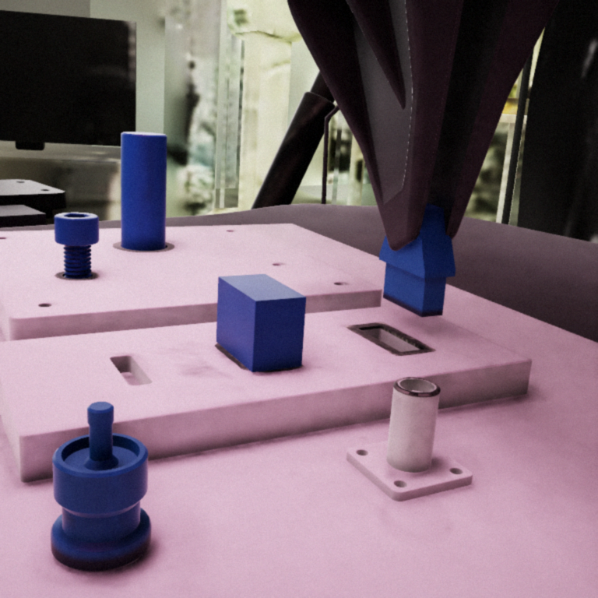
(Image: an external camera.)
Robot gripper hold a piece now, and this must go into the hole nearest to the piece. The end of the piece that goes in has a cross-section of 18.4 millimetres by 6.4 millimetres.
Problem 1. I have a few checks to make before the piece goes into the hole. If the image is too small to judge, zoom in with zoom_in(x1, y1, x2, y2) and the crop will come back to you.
zoom_in(330, 210, 540, 420)
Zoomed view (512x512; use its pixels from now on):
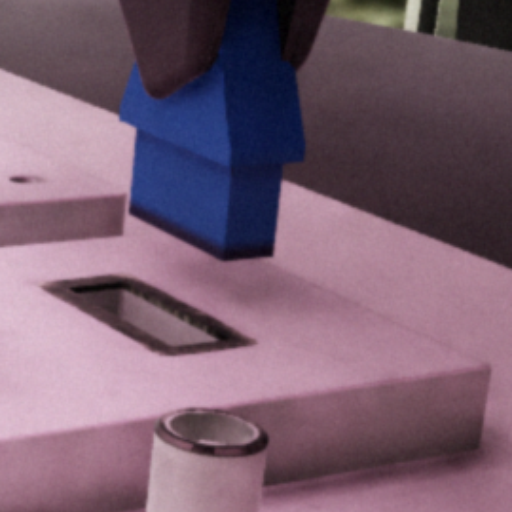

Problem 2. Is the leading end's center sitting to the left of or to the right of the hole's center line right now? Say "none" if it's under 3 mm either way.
right

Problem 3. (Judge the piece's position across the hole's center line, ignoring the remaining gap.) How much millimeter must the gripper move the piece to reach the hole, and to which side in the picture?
4.6 mm to the left

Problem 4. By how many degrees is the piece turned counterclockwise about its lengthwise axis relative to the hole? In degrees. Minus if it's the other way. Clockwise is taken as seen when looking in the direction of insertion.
-2

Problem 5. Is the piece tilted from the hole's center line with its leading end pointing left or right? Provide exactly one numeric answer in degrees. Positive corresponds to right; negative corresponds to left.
0

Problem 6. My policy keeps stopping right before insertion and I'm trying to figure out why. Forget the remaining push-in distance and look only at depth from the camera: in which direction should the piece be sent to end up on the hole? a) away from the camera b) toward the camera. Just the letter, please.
b

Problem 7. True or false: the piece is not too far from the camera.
False

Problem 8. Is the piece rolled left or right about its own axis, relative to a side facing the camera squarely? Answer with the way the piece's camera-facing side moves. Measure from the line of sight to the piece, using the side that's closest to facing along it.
right
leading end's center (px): (198, 234)
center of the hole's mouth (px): (145, 312)
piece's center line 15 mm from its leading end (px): (212, 97)
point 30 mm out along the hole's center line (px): (174, 22)
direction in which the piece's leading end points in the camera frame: [-0.05, 0.96, 0.27]
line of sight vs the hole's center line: 72°
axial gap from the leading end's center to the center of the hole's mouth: 5.6 mm
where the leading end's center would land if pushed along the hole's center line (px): (193, 284)
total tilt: 1°
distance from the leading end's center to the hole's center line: 12.6 mm
